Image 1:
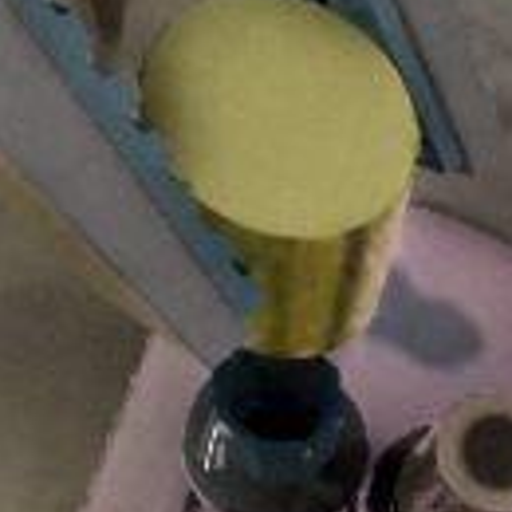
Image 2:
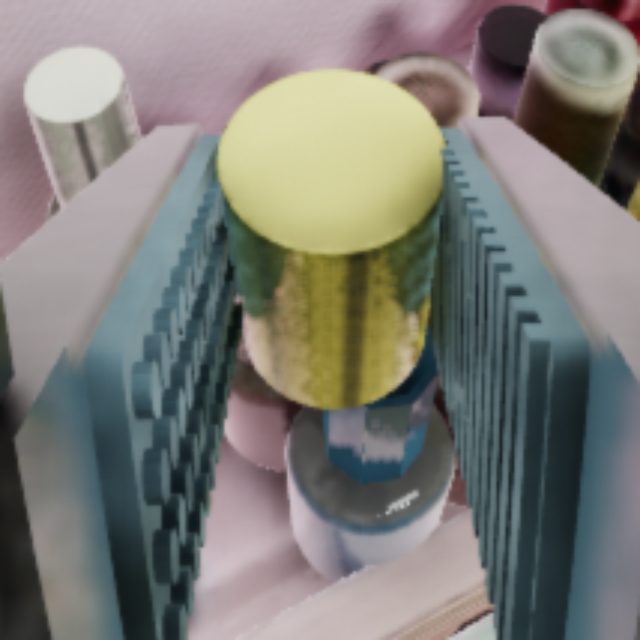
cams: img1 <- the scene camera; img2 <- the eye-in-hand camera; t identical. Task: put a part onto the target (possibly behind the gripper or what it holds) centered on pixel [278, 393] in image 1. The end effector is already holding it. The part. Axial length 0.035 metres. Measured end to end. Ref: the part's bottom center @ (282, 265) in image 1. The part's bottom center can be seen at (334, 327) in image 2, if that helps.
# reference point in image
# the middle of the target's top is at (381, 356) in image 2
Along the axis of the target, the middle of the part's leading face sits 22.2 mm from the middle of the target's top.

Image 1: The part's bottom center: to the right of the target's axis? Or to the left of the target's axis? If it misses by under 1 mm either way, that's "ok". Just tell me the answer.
ok
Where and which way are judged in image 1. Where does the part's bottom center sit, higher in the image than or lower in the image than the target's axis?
Higher
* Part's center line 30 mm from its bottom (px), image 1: (285, 141)
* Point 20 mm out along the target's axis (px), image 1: (279, 354)
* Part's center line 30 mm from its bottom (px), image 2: (332, 186)
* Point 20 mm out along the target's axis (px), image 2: (389, 286)
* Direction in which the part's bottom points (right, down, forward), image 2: [0.03, 0.25, 0.97]
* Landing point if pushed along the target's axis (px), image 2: (333, 400)
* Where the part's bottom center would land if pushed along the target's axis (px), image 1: (282, 322)
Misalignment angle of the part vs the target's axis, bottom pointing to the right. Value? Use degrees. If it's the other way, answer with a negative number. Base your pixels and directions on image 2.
0.7
